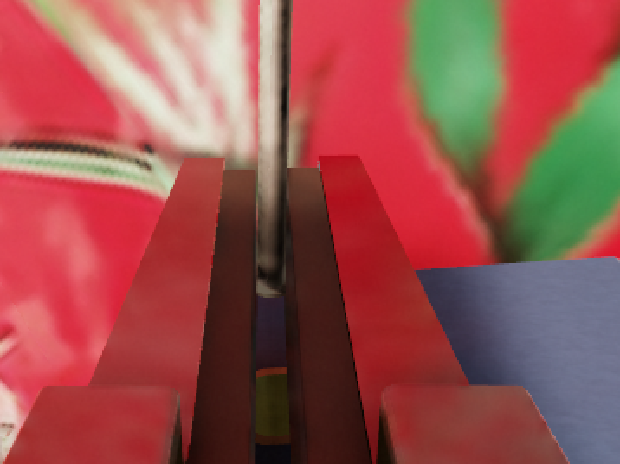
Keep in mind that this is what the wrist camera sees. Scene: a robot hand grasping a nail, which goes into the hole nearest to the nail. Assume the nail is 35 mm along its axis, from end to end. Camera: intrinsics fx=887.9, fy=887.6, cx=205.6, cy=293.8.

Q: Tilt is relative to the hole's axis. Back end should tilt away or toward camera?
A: away
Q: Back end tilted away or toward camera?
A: toward
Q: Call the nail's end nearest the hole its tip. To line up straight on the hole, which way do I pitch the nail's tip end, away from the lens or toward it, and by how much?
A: Toward the lens, 6°
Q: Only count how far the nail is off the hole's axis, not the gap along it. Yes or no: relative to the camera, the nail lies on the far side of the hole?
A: Yes
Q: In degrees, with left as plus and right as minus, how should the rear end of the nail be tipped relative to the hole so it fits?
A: +5°
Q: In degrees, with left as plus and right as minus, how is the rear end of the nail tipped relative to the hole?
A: -5°
